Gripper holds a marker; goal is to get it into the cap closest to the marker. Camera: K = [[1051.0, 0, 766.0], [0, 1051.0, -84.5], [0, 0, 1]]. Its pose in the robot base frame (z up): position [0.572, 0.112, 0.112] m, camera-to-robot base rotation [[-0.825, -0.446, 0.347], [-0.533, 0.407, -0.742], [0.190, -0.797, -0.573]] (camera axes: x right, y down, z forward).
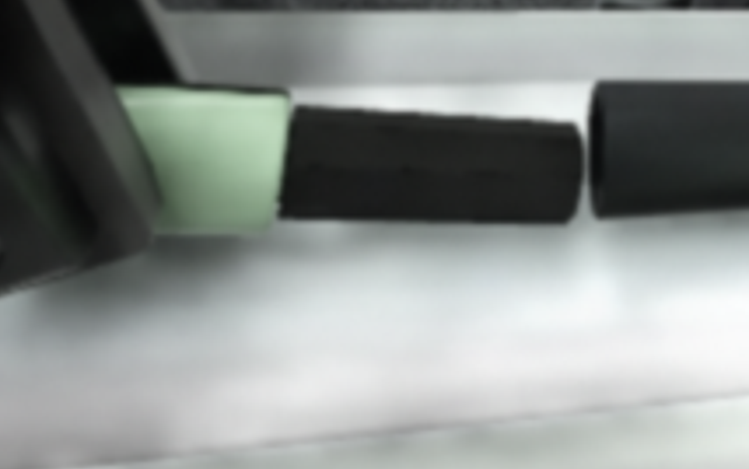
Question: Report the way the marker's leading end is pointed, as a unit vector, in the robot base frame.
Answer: [-0.65, -0.73, -0.19]
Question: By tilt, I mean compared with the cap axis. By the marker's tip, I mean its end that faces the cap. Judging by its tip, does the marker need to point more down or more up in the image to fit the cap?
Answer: up
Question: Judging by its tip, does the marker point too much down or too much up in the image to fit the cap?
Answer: down
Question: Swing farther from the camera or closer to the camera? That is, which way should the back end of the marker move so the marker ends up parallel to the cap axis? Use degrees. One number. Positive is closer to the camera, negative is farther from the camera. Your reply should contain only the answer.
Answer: -10
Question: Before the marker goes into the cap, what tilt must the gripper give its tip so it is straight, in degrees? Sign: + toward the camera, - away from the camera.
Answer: +10°
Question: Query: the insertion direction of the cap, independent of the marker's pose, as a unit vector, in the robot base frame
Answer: [-0.71, -0.71, 0.00]
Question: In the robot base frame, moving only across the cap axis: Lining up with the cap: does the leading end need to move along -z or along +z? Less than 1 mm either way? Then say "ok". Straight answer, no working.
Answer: +z
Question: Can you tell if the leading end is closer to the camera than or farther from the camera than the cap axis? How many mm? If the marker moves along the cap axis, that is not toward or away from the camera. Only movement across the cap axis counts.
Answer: Hard to tell from this view: probably between 7 mm closer and 9 mm farther. A closer look or another angle would help.
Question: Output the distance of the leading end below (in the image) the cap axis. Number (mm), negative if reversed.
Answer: 3
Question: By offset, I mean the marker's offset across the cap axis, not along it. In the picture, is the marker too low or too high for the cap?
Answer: It's too low in the picture.
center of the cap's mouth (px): [594, 149]
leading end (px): [569, 173]
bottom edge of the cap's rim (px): [594, 206]
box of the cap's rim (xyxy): [588, 93, 602, 205]
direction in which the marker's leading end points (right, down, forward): [0.89, 0.14, 0.43]
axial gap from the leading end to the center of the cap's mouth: 3 mm
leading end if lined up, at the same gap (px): [571, 150]
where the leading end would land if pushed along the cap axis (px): [593, 172]
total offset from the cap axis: 3 mm
